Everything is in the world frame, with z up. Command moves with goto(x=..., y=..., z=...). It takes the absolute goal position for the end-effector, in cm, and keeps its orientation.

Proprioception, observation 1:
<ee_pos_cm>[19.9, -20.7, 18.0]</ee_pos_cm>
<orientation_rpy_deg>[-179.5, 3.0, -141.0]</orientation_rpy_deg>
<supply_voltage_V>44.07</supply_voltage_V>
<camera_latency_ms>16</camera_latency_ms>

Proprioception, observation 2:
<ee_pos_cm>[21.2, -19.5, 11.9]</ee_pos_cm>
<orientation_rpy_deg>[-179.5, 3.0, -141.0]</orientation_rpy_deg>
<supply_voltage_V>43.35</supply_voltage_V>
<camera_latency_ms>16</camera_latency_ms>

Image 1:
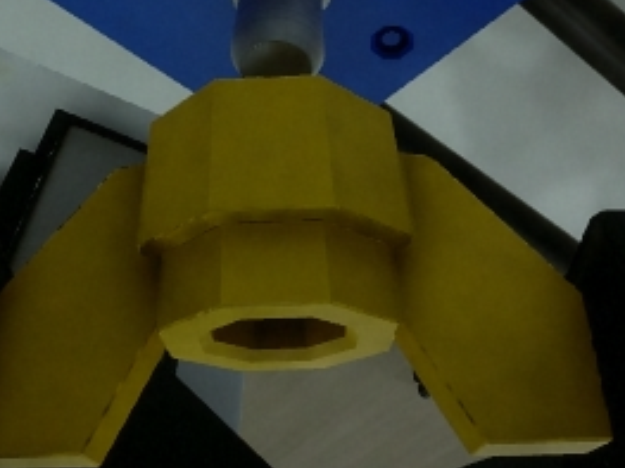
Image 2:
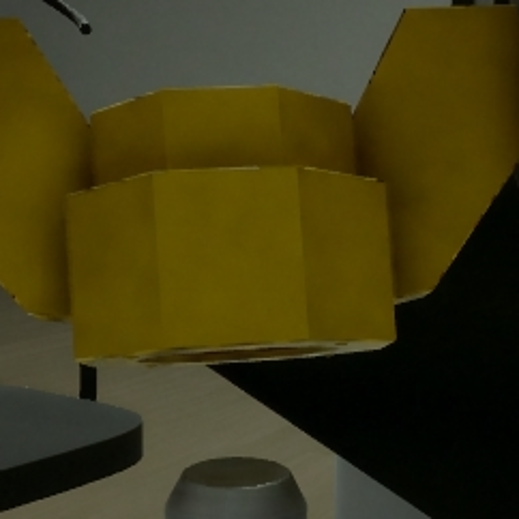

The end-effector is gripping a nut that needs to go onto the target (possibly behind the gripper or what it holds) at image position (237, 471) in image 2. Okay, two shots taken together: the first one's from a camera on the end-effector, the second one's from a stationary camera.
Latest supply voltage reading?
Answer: 43.35 V
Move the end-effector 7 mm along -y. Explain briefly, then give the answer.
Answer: Now at [21.2, -19.5, 11.9]
Move by [0.0, -0.7, 0.0]
x: 21.2 + 0.0 = 21.2
y: -19.5 - 0.7 = -20.2
z: 11.9 + 0.0 = 11.9
Answer: goto(x=21.2, y=-20.2, z=11.9)
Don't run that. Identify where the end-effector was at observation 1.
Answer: [19.9, -20.7, 18.0]
